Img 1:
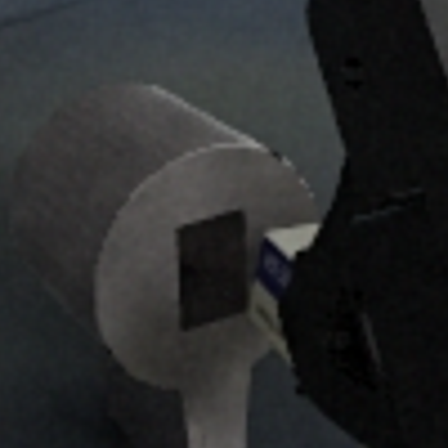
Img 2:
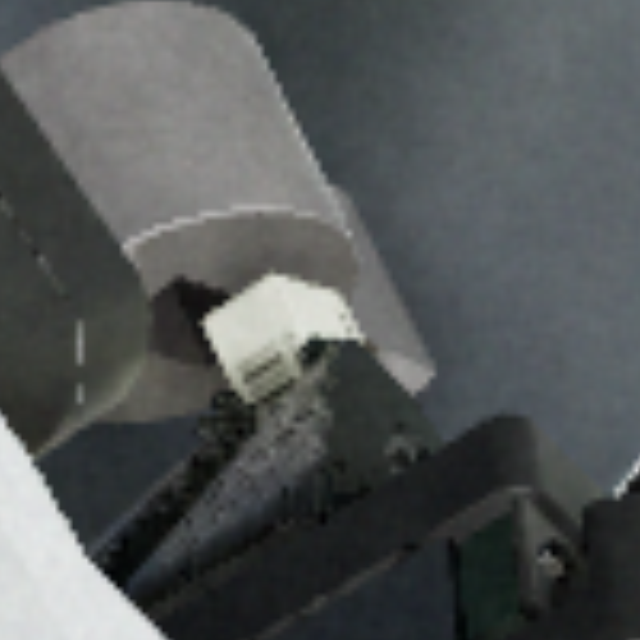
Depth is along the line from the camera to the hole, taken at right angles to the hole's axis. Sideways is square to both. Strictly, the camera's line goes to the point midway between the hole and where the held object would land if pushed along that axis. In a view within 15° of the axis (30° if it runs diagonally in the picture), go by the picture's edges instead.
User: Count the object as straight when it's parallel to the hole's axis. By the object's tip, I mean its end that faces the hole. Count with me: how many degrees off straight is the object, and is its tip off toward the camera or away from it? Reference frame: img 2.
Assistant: 9 degrees, toward the camera.
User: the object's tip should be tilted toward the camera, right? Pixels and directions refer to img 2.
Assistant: no
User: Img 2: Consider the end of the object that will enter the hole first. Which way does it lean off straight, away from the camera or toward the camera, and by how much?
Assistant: Toward the camera, 9°
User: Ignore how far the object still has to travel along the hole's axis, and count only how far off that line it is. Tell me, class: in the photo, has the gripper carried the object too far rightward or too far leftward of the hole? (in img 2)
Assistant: It has carried it too far rightward.
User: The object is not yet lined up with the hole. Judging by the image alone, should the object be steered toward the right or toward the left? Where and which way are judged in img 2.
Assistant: Toward the left
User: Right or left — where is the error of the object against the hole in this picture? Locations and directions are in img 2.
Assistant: Right
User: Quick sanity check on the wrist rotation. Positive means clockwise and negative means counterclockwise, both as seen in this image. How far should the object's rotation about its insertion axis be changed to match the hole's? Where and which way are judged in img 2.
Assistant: -6°
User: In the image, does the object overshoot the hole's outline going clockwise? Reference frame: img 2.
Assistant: Yes.
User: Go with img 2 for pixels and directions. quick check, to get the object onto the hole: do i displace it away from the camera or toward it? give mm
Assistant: away from the camera, 4.5 mm
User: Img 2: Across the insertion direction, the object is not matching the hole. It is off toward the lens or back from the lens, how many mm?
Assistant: Toward the lens, 4.5 mm.
